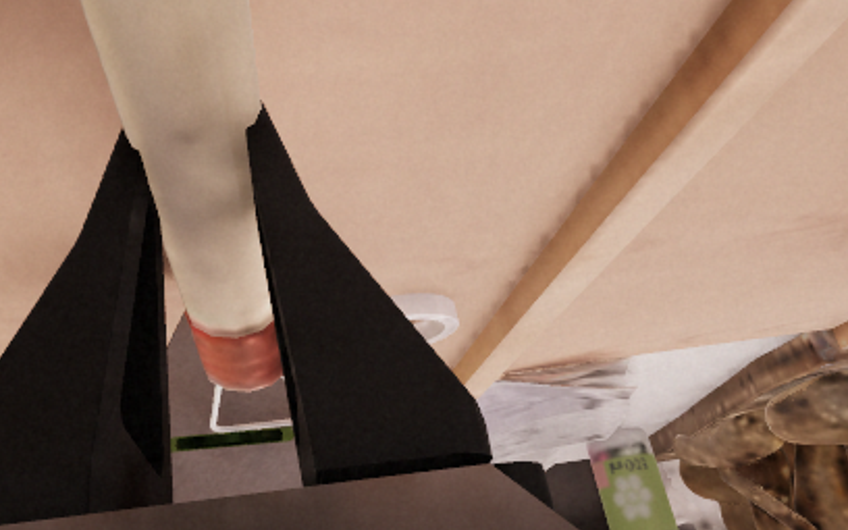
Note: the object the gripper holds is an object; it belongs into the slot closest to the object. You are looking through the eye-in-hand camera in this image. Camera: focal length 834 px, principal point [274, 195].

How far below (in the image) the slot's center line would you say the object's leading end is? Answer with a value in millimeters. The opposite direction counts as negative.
-3.0
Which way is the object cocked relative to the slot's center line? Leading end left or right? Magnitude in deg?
3° right
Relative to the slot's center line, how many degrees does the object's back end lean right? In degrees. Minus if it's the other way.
-3
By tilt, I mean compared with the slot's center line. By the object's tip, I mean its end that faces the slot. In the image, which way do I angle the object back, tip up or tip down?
Tip up
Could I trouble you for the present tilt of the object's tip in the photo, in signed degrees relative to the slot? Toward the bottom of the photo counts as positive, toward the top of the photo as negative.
+8°
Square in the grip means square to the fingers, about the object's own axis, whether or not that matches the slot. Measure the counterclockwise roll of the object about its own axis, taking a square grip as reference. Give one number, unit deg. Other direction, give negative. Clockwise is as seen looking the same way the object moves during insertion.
-1
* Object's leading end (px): [262, 426]
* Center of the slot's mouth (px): [229, 439]
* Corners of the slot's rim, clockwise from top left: [175, 438], [282, 428], [283, 440], [175, 450]
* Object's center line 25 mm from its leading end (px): [256, 398]
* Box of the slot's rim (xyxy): [175, 428, 283, 450]
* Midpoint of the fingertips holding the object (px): [195, 128]
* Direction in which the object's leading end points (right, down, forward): [0.06, 0.57, 0.82]
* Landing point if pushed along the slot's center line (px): [263, 430]
